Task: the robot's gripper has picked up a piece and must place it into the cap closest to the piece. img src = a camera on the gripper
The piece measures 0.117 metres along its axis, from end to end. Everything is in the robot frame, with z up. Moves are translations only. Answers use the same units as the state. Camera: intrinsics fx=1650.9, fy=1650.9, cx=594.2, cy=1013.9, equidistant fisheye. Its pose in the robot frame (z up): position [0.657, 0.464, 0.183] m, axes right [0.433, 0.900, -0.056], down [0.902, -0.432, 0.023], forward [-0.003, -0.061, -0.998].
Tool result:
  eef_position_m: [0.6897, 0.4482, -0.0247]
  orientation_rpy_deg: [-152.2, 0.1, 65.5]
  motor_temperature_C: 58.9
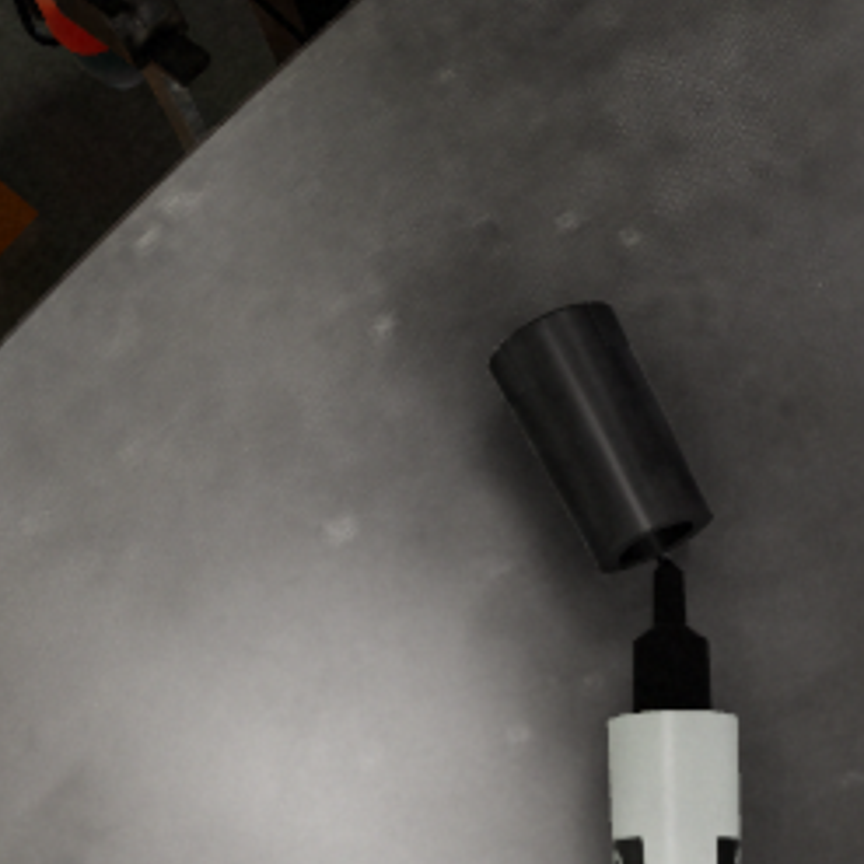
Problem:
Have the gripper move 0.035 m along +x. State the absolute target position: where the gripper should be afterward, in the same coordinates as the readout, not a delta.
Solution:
[0.7247, 0.4482, -0.0247]
